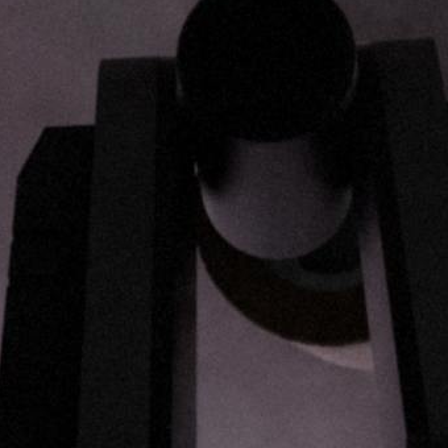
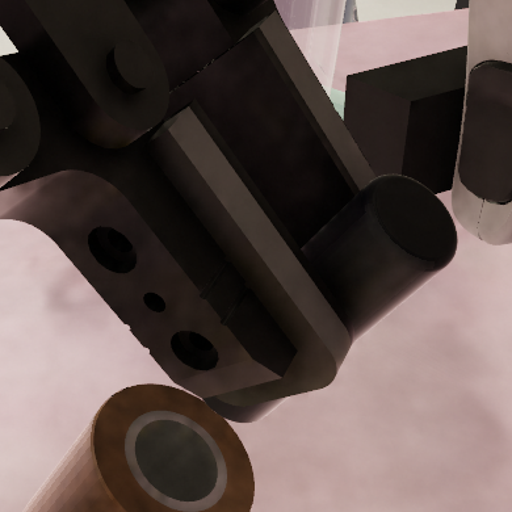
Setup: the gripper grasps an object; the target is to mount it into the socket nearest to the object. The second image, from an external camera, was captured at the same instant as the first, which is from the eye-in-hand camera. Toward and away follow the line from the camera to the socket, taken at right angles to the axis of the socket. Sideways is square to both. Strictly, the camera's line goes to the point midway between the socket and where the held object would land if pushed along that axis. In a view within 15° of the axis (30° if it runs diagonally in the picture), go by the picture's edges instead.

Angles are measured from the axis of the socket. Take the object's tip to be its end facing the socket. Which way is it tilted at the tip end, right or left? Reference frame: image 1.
left

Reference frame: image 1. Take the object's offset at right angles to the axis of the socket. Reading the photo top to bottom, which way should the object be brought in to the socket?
Toward the top

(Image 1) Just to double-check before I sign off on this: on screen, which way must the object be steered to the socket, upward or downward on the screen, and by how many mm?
Upward, 2.1 mm

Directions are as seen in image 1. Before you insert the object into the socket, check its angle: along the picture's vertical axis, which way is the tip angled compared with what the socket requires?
Down

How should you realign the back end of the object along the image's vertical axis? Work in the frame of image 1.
Tilt it down
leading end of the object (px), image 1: (276, 185)
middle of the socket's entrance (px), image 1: (328, 201)
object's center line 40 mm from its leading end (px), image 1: (266, 65)
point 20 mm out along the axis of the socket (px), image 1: (300, 167)
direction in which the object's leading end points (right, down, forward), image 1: [0.08, 0.28, 0.96]
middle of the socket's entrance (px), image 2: (177, 459)
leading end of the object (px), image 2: (234, 379)
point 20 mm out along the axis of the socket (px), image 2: (234, 400)
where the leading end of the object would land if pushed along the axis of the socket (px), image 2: (173, 444)
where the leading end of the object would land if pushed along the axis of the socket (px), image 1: (309, 220)
